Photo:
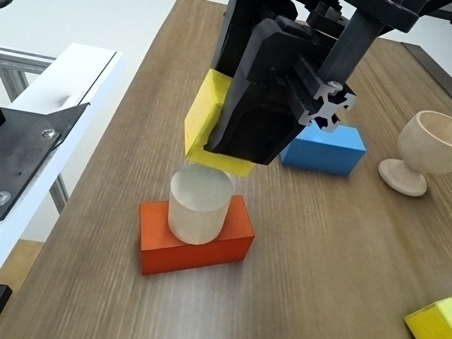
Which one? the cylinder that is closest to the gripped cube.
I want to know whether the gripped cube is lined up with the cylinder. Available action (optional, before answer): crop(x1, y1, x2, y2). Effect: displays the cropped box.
crop(140, 110, 280, 250)
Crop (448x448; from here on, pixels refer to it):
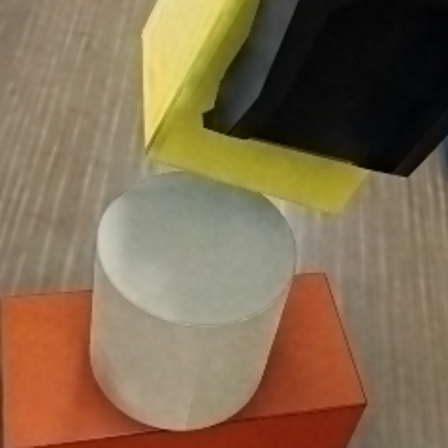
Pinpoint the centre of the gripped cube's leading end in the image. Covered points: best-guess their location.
x=235, y=122
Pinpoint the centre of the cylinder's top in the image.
x=198, y=241
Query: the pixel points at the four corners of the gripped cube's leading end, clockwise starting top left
x=140, y=31, x=307, y=91, x=337, y=219, x=142, y=161
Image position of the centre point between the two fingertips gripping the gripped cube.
x=277, y=70
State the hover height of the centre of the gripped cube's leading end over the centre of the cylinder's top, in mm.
14.3
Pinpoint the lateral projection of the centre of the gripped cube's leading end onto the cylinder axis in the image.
x=211, y=175
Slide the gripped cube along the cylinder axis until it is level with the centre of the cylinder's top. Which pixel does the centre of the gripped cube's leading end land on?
x=221, y=188
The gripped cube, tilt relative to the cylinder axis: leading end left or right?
Left
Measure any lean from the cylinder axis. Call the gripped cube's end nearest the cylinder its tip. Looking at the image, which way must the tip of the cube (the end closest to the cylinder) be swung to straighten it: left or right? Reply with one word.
right
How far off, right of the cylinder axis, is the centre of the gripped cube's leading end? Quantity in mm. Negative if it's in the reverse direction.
1.9
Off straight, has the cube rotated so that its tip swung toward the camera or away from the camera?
Toward the camera
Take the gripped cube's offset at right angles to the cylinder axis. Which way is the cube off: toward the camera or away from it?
Away from the camera, 11.5 mm.
